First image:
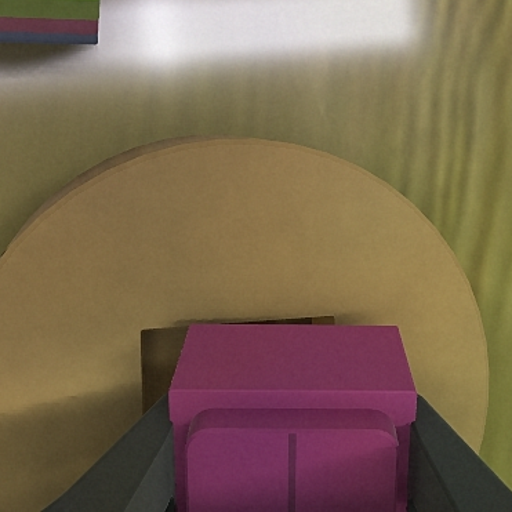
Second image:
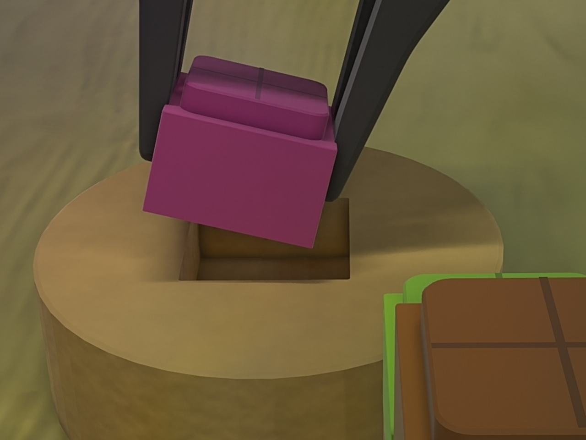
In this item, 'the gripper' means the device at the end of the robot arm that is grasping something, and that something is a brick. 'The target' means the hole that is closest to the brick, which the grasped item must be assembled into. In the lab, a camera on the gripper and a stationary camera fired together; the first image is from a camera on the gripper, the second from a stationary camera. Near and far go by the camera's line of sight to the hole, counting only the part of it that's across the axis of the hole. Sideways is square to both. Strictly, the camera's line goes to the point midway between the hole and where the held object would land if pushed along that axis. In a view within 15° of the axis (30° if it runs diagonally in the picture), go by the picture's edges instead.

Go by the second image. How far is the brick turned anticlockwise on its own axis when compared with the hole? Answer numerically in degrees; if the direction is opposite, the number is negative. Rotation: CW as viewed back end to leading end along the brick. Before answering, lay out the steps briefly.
Across its leading end, its midline runs from (151,184) to (311,219)
Matched to the hole, that would run from (151,183) to (311,220)
So it's rolled about 1° anticlockwise
Final answer: 1
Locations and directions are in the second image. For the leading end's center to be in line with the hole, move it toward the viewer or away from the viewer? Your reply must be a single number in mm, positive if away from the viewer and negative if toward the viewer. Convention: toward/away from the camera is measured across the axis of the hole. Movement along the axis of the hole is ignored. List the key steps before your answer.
The second image: leading end at (232,202), hole at (268,237)
The first image: leading end at (293,416), hole at (241,416)
Let g be the gap along the axis, d the offset away from the second image's camera, and s the offset to the right in the second image
s ≈ -6.7 mm
In the second image it looks 7.1 mm out along the axis: 0.87 g + 0.5 d + 0.01 s = 7.1
In the first image it looks 3.8 mm out along the axis: 0.41 g + 0.87 d - 0.29 s = 3.8
Solving: g = 9.6 mm, d = -2.4 mm
Final answer: 2.4
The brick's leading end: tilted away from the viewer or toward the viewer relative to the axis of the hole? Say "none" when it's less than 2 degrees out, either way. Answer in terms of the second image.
toward
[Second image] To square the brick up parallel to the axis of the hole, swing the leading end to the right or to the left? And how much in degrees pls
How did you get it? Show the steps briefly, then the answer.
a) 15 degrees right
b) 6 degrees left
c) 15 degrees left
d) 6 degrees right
Leading end at (232,202)
20 mm back along its center line: (254,104)
If it were straight, that would be at (226,107)
The difference has a component of 28.3 px to the right
At about 5.33 px/mm, that's 28.3 / 5.33 = 5.3 mm
Its back end leans asin(5.3 / 20) = 15° that way, so its leading end points to the left
Final answer: a
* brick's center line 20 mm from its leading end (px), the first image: (292,499)
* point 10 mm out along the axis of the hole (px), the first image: (253,440)
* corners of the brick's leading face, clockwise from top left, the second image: (160,160), (311,194), (312,248), (141,210)
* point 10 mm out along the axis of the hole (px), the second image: (266,192)
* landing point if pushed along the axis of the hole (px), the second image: (234,245)
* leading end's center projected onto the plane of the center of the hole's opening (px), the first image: (279,395)
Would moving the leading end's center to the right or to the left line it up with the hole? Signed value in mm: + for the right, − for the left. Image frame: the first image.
-7.1
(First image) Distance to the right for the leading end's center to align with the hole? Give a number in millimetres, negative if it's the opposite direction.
-7.1
